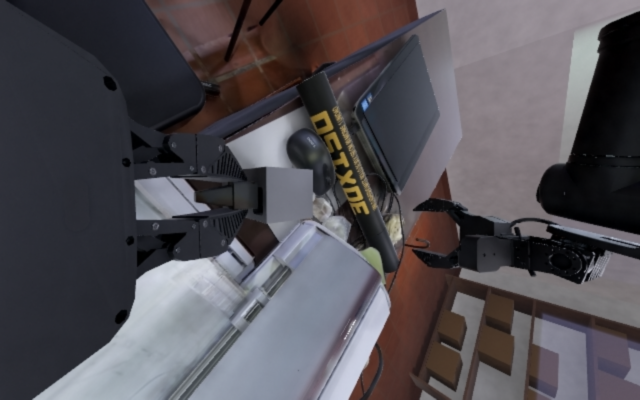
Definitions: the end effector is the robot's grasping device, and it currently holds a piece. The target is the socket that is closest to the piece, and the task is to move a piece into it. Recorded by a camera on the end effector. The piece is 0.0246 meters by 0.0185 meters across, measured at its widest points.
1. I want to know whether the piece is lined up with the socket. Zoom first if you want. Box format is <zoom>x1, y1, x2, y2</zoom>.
<zoom>180, 150, 290, 260</zoom>
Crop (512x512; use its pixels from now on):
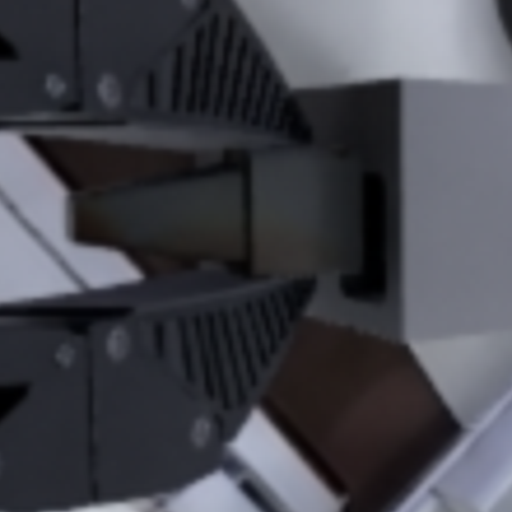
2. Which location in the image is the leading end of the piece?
(344,208)
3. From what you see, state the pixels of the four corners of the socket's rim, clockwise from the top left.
(338,171), (384,173), (386,307), (340,296)
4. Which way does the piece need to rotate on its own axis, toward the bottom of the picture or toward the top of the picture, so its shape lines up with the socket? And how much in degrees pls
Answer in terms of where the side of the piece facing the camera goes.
up, 2°
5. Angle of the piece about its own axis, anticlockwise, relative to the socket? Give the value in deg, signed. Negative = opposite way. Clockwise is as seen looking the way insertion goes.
-2
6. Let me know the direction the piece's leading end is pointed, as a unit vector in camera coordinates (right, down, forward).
[0.78, -0.05, 0.63]
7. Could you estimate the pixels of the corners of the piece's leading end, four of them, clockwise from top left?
(326,147), (361,149), (362,274), (328,263)
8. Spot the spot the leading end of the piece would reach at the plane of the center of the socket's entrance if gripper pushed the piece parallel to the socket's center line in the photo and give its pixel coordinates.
(351,208)
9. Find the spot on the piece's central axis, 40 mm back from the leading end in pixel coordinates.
(125,217)
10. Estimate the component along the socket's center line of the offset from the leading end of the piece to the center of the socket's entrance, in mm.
1.7 mm
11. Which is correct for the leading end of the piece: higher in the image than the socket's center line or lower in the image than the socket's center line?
higher
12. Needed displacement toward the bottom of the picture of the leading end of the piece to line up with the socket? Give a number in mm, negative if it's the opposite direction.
6.0
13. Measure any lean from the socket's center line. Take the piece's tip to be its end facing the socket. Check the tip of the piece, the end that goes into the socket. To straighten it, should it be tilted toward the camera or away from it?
Away from it
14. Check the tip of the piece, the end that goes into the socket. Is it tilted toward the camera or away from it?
Toward the camera
